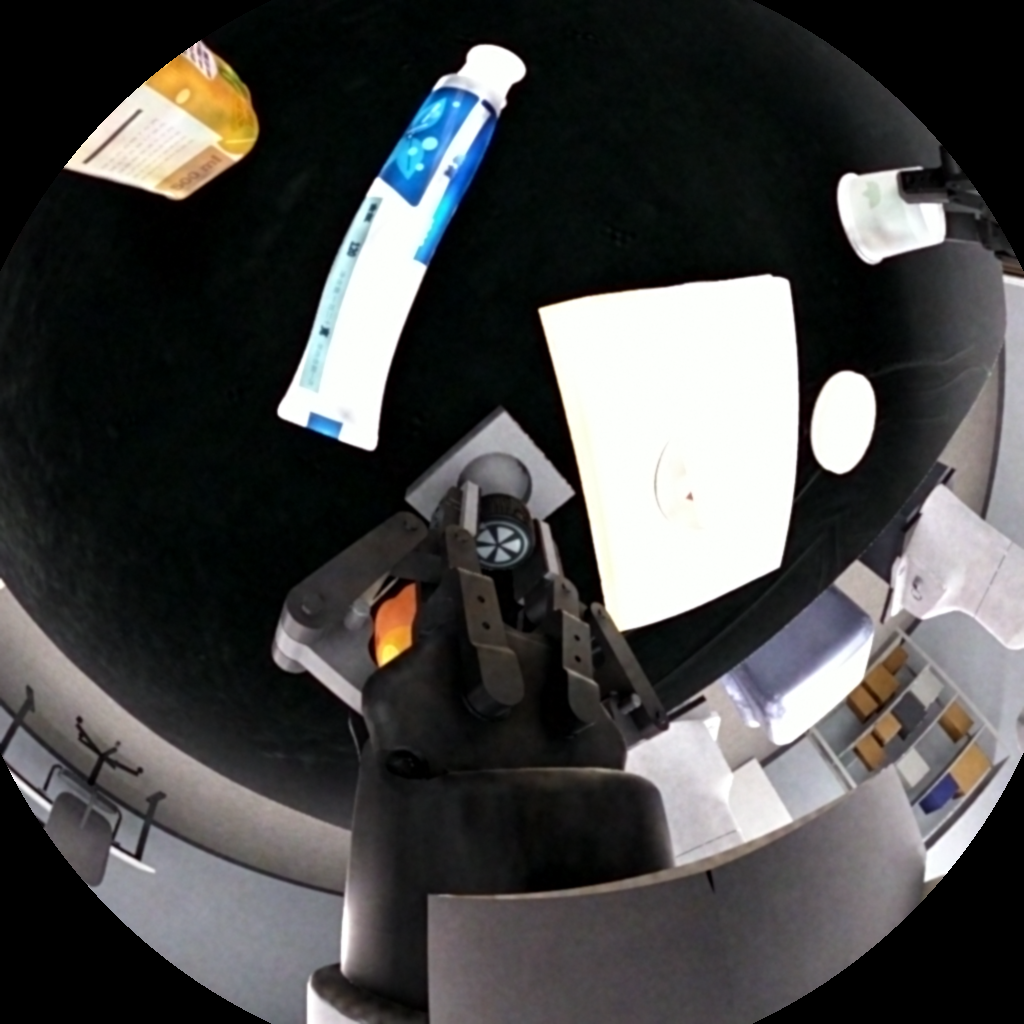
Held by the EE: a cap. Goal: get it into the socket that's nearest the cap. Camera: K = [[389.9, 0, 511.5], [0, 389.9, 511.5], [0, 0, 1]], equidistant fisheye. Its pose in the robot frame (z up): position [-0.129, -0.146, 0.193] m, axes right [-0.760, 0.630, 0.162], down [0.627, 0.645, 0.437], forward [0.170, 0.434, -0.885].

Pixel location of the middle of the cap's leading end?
[497, 522]
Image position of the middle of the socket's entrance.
[494, 488]
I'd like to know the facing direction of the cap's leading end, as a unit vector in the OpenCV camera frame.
[-0.04, -0.57, 0.82]
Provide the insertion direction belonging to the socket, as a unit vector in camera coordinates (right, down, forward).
[-0.16, -0.44, 0.88]
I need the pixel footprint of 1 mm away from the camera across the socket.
1.9
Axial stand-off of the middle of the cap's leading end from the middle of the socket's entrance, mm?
15 mm
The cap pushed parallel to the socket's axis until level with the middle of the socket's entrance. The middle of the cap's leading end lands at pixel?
[493, 507]
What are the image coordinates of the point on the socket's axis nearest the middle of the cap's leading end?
[499, 502]
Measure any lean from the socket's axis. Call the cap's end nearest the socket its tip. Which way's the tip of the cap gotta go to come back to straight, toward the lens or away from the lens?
Away
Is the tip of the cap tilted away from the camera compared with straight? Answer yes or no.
no
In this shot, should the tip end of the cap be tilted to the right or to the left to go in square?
It should be tilted to the left.
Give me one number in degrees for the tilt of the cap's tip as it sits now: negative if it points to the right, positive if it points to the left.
-9°
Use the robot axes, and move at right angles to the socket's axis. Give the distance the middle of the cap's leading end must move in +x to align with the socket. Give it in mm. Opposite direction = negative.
-7
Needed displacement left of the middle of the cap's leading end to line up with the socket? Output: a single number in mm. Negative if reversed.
-3
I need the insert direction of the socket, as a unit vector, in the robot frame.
[0.00, 0.00, -1.00]
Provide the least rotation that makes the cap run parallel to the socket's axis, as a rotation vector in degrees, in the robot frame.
[2, -11, 0]
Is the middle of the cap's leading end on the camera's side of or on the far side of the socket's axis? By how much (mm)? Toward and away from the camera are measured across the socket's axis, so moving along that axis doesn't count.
Far side, 10 mm
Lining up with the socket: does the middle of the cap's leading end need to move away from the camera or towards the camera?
Towards
